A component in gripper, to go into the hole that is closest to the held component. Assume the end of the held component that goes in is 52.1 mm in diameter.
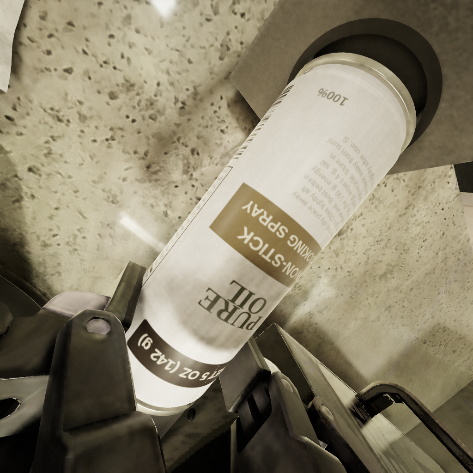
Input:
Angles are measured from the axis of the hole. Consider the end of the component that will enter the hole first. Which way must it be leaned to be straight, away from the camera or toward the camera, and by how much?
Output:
Away from the camera, 15°
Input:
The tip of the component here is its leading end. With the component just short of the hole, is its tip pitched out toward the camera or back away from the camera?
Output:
Out toward the camera
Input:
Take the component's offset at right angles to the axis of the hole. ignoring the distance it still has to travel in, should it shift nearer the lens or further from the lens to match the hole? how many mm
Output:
further from the lens, 4 mm
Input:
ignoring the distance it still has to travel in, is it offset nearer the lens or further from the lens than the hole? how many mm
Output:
nearer the lens, 4 mm
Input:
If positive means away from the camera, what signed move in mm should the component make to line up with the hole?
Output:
+4 mm
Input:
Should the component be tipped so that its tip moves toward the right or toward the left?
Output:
Its tip should move toward the left.
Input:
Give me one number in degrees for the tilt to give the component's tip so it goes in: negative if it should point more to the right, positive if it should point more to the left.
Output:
+5°
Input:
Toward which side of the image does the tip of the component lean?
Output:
Right
